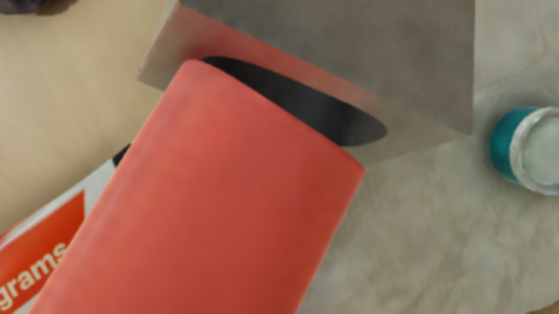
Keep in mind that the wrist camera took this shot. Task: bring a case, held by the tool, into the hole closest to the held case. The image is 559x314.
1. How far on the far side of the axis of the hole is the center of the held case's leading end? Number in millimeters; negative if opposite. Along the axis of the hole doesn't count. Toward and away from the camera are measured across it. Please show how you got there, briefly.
Leading end at [270, 120], hole at [287, 105]
Gap along the axis ≈ 5.5 mm
Pushed straight in, it lands at [275, 96]
Its miss has a component of 5.7 px closer to the camera
Scale that way ≈ 2.18 px/mm
Offset = 5.7 / 2.18 = 2.6 mm
Answer: -2.6
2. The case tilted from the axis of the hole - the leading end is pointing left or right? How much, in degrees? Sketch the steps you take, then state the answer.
Leading end at [270, 120]
30 mm back along its center line: [194, 256]
If it were straight, that would be at [234, 273]
The difference has a component of 42.4 px left
At about 5.73 px/mm, that's 42.4 / 5.73 = 7.4 mm
Its tail end leans asin(7.4 / 30) = 14° that way, so its leading end points right
Answer: 14 degrees right
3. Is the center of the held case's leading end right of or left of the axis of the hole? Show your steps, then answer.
Leading end at [270, 120], hole at [287, 105]
Gap along the axis ≈ 5.5 mm
Pushed straight in, it lands at [275, 96]
Its miss has a component of 12.7 px left
Scale that way ≈ 4.88 px/mm
Offset = 12.7 / 4.88 = 2.6 mm
Answer: Left
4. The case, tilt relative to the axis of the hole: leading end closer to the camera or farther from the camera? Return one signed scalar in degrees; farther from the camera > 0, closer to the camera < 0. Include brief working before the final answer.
If it were straight, the case would be seen about 66° from end-on
It's seen about 68° from end-on
Its tail end leans 68 - 66 = 2° farther from the camera, so its leading end points closer to the camera
Answer: -2
